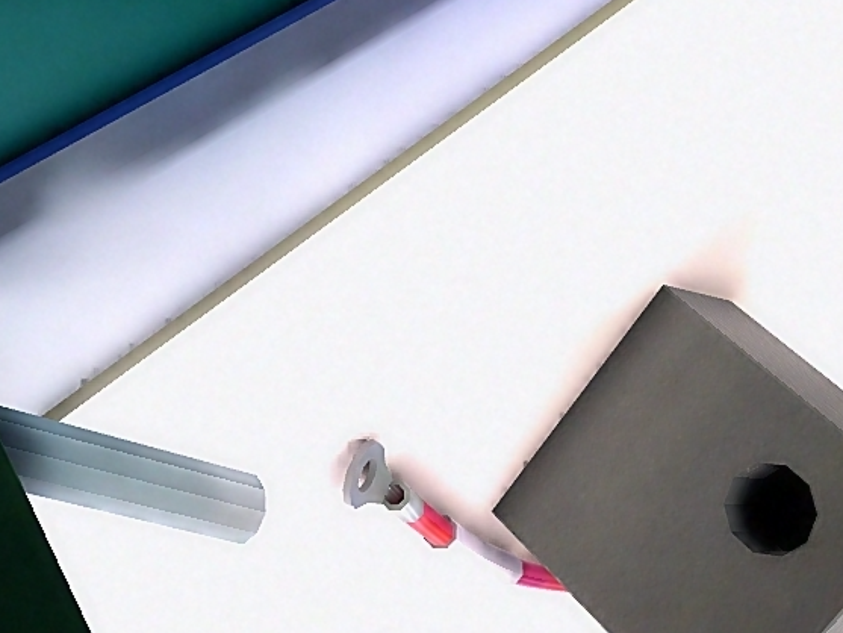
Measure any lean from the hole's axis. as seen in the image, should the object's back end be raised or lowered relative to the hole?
it should be lowered.
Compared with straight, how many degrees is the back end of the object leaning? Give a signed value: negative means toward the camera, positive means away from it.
+12.0°
